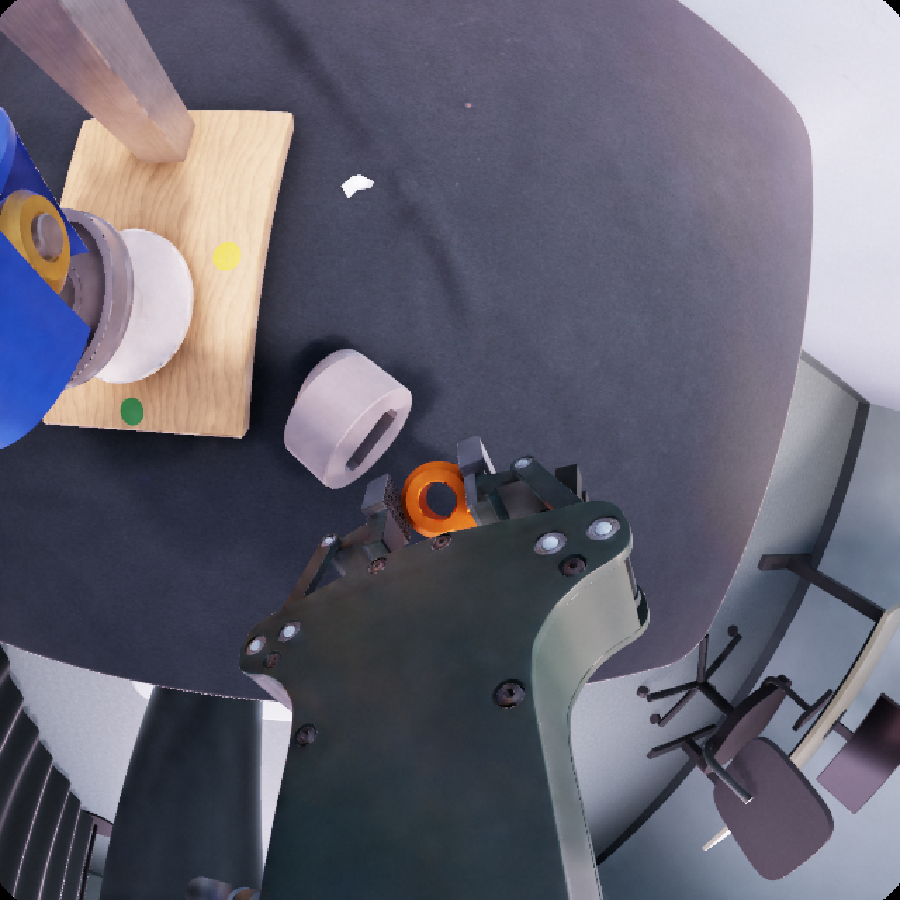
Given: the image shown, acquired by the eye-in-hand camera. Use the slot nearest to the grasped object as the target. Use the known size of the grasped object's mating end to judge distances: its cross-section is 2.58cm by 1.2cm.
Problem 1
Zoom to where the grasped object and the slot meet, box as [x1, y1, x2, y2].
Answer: [340, 350, 530, 540]
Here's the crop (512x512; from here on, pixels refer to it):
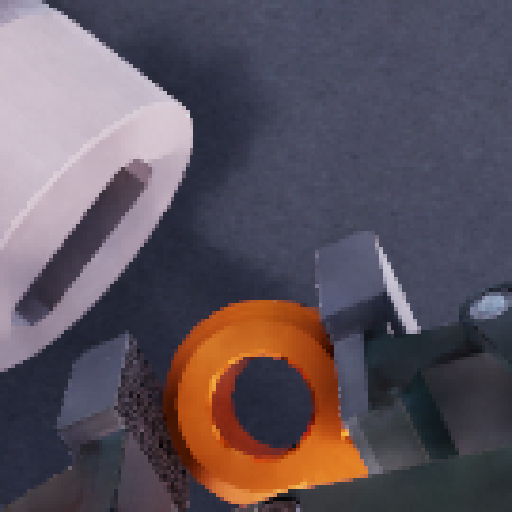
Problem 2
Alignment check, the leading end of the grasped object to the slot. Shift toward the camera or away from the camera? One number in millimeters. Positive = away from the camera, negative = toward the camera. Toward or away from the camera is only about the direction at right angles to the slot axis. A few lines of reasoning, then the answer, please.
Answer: Leading end at [191, 339], slot at [82, 244]
Gap along the axis ≈ 19.0 mm
Pushed straight in, it lands at [83, 249]
Its miss has a component of 3.8 px away from the camera
Scale that way ≈ 2.46 px/mm
Offset = 3.8 / 2.46 = 1.5 mm
Final answer: -1.5
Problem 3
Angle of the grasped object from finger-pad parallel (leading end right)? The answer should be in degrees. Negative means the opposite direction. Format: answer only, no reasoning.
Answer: -30
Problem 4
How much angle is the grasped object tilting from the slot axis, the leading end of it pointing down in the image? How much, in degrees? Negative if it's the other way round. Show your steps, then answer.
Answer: Leading end at [191, 339]
20 mm back along its center line: [314, 437]
If it were straight, that would be at [312, 439]
The difference has a component of 2.6 px up in the image
At about 7.97 px/mm, that's 2.6 / 7.97 = 0.3 mm
Its rear end leans asin(0.3 / 20) = 1° that way, so its leading end points down in the image
Final answer: 1
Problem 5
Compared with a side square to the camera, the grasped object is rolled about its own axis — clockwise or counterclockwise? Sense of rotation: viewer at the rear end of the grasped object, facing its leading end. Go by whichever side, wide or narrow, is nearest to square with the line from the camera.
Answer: counterclockwise
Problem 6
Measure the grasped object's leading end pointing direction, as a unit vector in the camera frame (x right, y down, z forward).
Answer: [-0.78, -0.60, 0.16]
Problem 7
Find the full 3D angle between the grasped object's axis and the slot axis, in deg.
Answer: 1 deg
